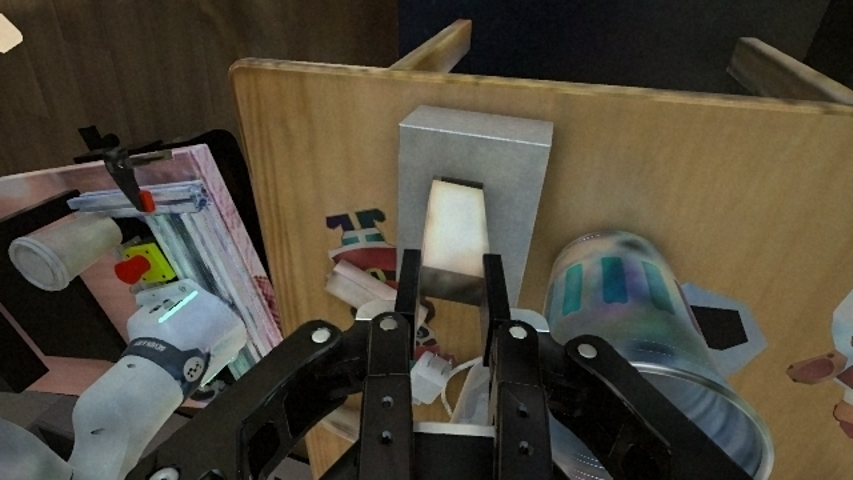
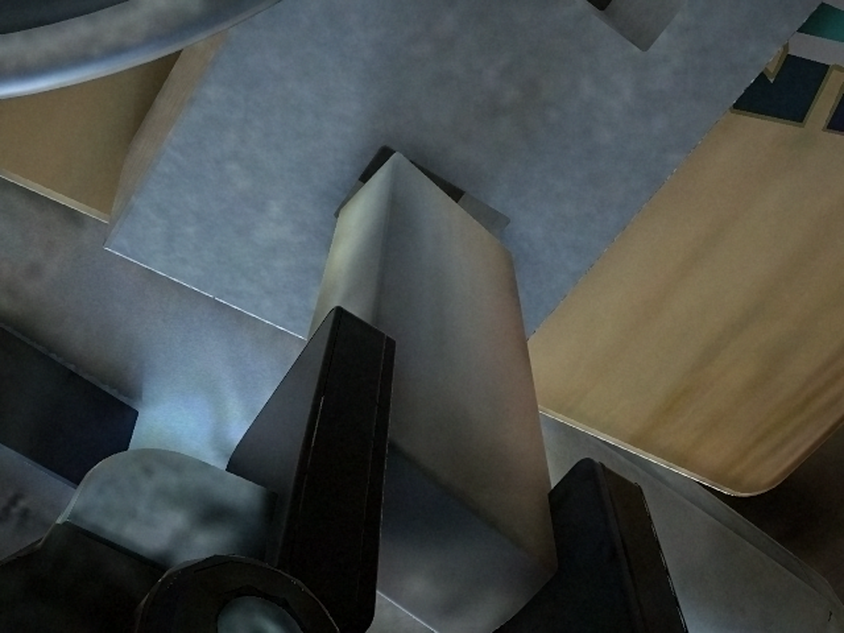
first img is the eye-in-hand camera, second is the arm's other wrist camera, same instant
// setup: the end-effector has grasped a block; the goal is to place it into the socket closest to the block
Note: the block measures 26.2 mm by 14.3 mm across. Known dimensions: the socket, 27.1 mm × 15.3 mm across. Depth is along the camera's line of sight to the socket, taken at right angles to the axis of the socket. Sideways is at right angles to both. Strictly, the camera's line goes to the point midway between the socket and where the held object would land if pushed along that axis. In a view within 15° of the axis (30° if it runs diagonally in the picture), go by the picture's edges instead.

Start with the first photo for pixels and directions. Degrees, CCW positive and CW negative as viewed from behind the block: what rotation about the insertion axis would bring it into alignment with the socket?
8°
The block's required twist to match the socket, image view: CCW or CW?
CCW
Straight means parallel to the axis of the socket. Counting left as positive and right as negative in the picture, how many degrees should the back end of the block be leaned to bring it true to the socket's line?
11°
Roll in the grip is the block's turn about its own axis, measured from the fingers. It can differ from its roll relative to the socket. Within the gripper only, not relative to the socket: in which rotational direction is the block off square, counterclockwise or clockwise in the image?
Clockwise
